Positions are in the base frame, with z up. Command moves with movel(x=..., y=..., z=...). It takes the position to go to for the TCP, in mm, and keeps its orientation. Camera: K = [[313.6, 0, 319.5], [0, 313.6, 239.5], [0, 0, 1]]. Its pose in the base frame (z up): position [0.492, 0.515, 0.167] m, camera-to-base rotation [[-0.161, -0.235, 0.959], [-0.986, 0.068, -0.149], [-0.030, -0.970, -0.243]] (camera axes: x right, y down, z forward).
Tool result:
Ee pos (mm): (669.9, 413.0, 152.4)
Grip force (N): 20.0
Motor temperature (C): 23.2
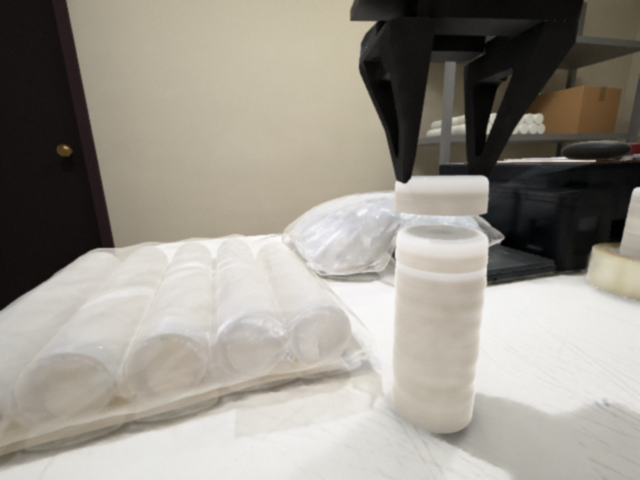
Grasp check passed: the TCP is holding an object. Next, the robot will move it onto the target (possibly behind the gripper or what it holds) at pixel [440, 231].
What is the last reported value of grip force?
20.0 N
